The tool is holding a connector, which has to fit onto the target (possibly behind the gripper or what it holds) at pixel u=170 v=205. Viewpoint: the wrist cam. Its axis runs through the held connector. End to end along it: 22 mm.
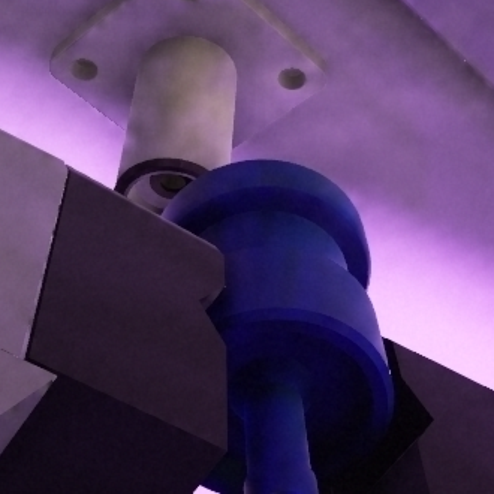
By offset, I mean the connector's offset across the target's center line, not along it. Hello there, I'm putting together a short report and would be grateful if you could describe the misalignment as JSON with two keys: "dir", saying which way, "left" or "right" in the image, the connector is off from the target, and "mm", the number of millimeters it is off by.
{"dir": "right", "mm": 6.3}
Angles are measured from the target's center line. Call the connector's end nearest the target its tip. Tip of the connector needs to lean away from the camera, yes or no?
No
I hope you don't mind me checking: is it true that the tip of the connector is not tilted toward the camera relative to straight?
Yes
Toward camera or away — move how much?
4.9 mm away from the camera.
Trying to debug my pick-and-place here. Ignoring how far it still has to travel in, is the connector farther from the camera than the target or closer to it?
Closer
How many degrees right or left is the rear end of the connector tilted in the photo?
4° right.
